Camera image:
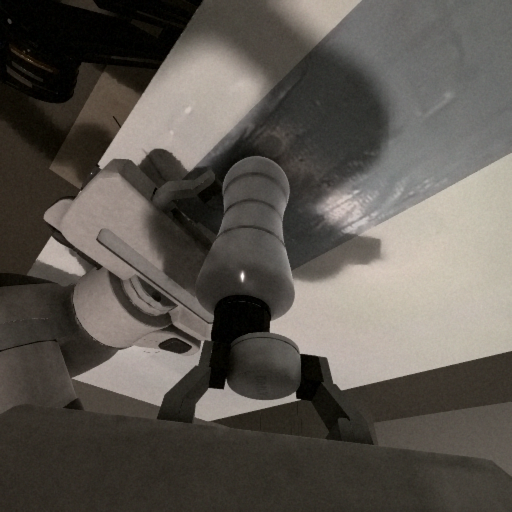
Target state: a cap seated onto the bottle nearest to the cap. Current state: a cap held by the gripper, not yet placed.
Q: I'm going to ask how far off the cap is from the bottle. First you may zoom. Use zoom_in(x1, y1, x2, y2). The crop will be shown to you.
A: zoom_in(180, 270, 340, 430)
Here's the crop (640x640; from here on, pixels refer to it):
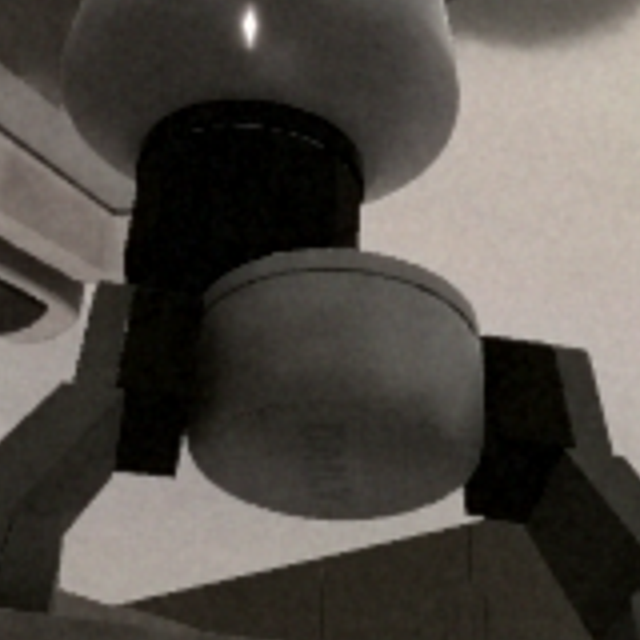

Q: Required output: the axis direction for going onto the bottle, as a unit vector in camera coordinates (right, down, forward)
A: [0.06, -0.70, 0.71]

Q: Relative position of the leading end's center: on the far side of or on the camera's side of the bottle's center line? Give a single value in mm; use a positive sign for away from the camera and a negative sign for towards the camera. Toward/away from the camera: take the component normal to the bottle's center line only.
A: 0.8

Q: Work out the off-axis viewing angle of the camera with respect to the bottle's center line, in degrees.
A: 62°

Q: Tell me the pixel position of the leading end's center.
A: (335,329)

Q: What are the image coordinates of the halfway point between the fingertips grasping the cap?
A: (335,333)

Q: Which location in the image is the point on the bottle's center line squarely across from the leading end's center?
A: (235,319)

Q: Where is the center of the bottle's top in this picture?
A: (239,280)

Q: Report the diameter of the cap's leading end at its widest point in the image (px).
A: 285 px

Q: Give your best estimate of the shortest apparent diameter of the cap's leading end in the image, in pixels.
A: 155 px

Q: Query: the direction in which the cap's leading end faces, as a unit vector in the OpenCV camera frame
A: [0.04, -0.64, 0.77]

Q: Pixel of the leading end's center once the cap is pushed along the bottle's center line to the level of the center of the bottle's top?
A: (337,290)

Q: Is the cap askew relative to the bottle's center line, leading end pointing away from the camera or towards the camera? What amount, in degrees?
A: Away, 5°

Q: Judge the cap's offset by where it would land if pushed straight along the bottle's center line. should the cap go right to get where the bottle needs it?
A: no
